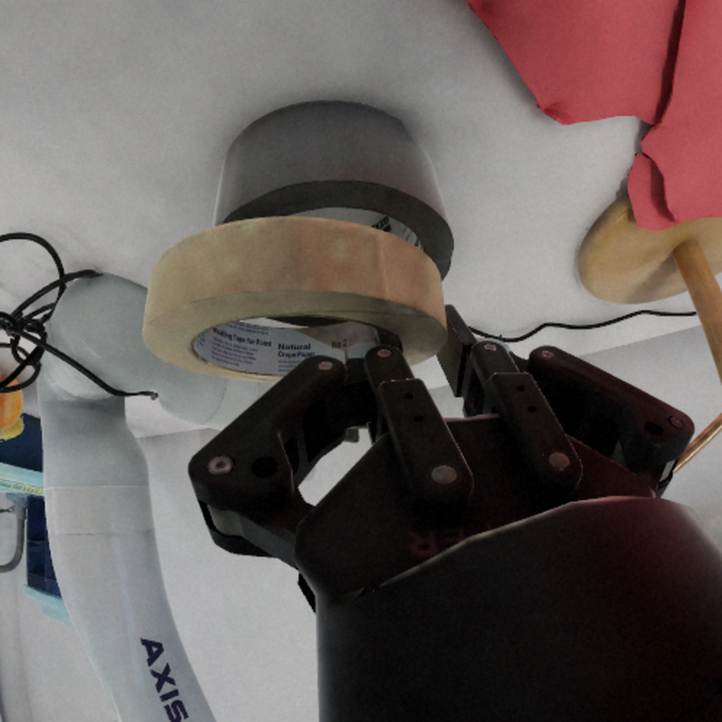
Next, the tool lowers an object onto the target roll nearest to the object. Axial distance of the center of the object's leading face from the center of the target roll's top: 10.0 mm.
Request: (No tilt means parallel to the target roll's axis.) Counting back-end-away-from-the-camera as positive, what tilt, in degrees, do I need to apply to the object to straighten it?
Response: -8.4 degrees
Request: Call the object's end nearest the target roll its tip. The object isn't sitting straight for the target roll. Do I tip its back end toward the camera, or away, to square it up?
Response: Toward
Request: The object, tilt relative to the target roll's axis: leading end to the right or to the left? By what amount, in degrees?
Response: Right, 1.2°
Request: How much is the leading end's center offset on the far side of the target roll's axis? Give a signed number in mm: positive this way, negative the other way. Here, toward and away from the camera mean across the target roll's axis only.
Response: 1.5
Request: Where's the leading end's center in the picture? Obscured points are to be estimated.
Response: (295, 294)
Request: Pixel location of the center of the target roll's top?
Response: (331, 271)
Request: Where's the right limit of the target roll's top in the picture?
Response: (451, 269)
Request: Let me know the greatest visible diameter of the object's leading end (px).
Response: 290 px
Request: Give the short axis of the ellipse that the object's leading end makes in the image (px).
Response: 124 px
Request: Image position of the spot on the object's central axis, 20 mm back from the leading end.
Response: (295, 342)
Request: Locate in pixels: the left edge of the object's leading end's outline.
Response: (158, 299)
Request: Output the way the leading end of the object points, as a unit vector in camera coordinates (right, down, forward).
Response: [-0.04, -0.96, 0.29]
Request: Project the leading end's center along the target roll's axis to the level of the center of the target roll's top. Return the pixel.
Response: (295, 274)
